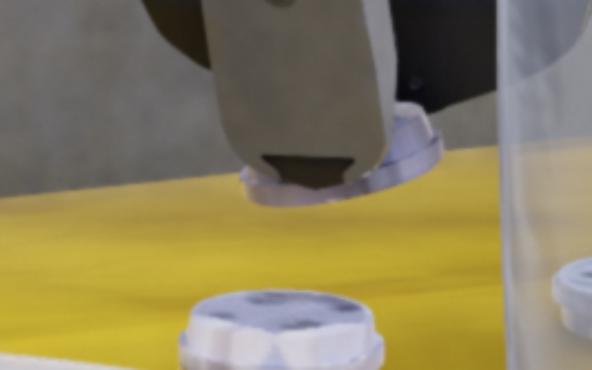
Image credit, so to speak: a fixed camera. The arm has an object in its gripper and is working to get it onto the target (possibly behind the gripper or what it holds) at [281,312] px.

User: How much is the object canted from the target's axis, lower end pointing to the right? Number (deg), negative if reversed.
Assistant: +13
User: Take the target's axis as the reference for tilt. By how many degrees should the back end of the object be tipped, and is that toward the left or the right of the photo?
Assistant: 13°, toward the right.
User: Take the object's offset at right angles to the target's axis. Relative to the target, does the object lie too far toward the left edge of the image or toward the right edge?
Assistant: It lies too far toward the right edge.
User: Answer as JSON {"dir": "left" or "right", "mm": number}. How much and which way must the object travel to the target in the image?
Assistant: {"dir": "left", "mm": 8}
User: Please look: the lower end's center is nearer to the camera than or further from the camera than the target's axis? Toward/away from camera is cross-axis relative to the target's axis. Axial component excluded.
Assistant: further
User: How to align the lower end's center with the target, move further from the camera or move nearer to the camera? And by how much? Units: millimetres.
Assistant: nearer, 6 mm
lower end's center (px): (345, 177)
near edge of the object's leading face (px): (344, 201)
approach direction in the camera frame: [-0.03, 0.98, 0.18]
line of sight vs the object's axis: 77 deg
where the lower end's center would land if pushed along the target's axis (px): (341, 301)
